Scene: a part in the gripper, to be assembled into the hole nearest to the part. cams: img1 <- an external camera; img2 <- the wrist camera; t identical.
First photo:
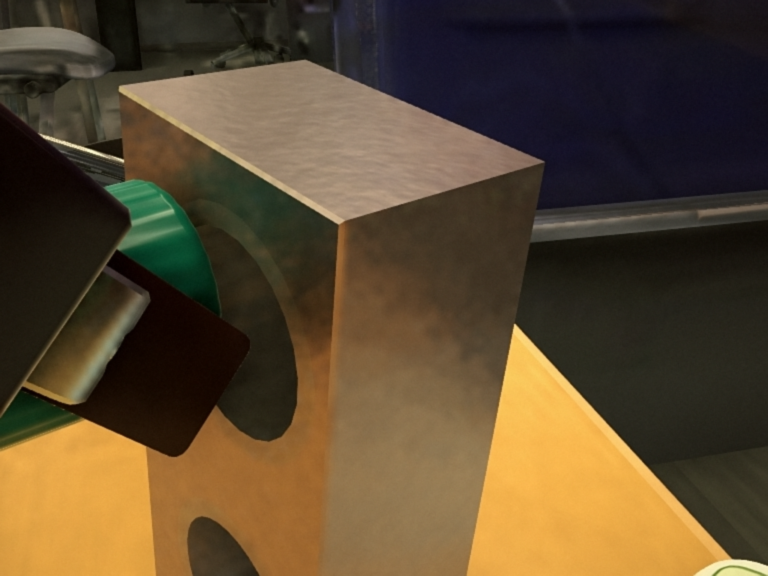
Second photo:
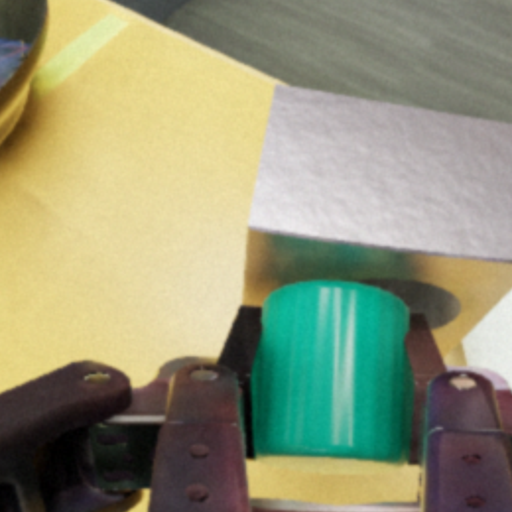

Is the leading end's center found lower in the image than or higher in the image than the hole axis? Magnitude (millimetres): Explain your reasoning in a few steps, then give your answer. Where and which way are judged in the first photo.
Leading end at (170, 278), hole at (230, 335)
Gap along the axis ≈ 3.3 mm
Pushed straight in, it lands at (188, 273)
Its miss has a component of 72.5 px toward the top of the picture
Scale that way ≈ 5.95 px/mm
Offset = 72.5 / 5.95 = 12.2 mm
=> 12.2 mm higher

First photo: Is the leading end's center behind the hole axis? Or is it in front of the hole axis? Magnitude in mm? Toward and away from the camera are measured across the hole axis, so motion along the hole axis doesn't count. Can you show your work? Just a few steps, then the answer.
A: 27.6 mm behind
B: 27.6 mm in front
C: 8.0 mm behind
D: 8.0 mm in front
The first photo: leading end at (170, 278), hole at (230, 335)
The second photo: leading end at (336, 307), hole at (386, 310)
Let g be the gap along the axis, d the offset away from the first photo's camera, and s the offset downward in the first photo
s ≈ -12.2 mm
In the first photo it looks 6.2 mm out along the axis: 0.9 g + 0.44 d + 0.02 s = 6.2
In the second photo it looks -12.0 mm across the axis (right is positive): -0.92 d + 0.38 s = -12.0
Solving: g = 3.2 mm, d = 8.0 mm
=> C
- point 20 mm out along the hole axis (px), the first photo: (116, 376)
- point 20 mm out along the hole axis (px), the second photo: (385, 385)
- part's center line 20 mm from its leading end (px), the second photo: (331, 388)
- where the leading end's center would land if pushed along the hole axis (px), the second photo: (337, 295)

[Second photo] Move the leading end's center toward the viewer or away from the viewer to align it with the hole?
away

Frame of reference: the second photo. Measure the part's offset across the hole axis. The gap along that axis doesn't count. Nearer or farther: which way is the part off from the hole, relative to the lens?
Nearer
